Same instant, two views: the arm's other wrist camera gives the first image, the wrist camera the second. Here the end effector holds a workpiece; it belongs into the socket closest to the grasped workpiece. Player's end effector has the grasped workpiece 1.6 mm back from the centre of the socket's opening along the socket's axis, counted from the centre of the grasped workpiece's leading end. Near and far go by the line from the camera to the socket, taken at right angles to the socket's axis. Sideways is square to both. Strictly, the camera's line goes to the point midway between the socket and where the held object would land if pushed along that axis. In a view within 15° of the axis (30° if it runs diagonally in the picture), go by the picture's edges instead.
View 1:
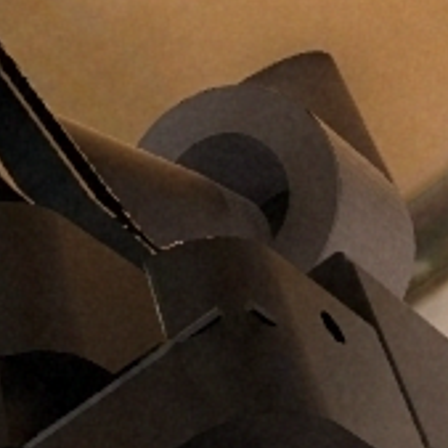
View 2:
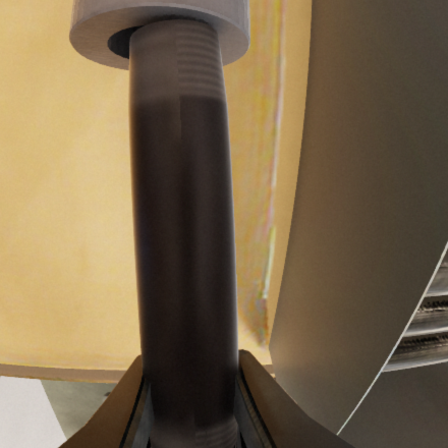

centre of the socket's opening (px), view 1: (222, 201)
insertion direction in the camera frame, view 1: [0.43, 0.22, 0.87]
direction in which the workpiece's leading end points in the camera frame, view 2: [-0.05, -1.00, 0.01]

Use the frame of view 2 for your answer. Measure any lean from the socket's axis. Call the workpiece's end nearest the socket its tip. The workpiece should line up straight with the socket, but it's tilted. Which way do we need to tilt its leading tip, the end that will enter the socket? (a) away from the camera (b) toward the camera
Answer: b

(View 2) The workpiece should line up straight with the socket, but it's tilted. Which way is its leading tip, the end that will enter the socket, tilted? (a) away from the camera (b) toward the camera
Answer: a
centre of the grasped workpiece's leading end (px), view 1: (221, 249)

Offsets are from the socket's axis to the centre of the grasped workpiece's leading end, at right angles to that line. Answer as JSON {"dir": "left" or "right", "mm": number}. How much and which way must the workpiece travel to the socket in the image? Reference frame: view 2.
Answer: {"dir": "left", "mm": 3.3}

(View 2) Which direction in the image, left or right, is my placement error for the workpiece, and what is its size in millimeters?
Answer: Right, 3.3 mm
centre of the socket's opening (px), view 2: (159, 46)

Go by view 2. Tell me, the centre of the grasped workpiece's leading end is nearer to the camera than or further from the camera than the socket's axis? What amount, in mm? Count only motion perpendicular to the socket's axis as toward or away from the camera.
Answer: 8.4 mm nearer

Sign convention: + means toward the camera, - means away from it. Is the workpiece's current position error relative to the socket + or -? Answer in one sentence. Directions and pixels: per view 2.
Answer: The error is +.
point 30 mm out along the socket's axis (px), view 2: (155, 170)
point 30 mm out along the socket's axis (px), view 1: (142, 153)
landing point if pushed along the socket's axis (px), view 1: (225, 251)
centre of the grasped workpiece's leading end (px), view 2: (174, 39)
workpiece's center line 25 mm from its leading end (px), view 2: (180, 151)
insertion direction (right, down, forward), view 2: [0.03, -1.00, -0.02]
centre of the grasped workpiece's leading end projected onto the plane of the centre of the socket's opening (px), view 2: (174, 33)

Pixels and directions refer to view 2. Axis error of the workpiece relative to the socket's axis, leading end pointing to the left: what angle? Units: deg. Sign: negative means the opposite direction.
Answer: 4

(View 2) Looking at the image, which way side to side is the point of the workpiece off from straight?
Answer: Left
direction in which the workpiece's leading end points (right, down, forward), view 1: [0.48, 0.15, 0.86]
